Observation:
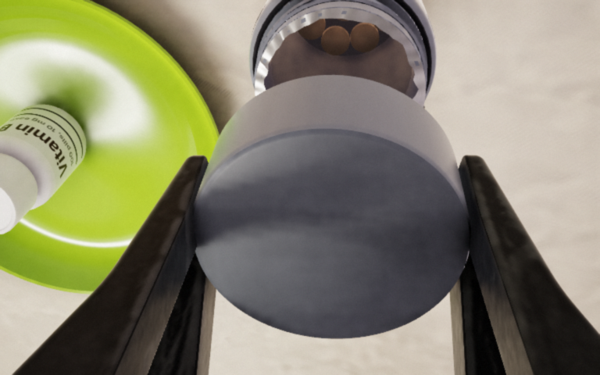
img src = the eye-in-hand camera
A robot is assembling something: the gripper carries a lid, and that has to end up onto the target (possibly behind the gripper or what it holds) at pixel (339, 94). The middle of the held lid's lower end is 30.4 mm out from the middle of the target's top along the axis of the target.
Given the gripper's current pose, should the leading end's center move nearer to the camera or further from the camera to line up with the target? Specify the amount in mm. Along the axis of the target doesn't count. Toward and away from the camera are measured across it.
Nearer, 7.8 mm

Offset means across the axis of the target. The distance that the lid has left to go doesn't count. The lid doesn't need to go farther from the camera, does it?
No, it doesn't.

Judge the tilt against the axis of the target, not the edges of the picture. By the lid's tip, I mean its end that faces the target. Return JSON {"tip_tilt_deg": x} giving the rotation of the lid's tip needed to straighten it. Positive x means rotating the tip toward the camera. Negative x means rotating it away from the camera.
{"tip_tilt_deg": -5}

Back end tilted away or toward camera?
away

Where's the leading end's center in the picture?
x=332, y=188

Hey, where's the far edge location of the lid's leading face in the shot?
x=325, y=276

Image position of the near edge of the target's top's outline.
x=345, y=6

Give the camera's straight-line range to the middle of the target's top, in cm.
14.0 cm

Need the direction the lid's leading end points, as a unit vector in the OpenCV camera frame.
[0.08, -0.58, 0.81]

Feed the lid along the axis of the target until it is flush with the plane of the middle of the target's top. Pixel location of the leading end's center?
x=336, y=124

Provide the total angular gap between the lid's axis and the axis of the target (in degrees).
5°
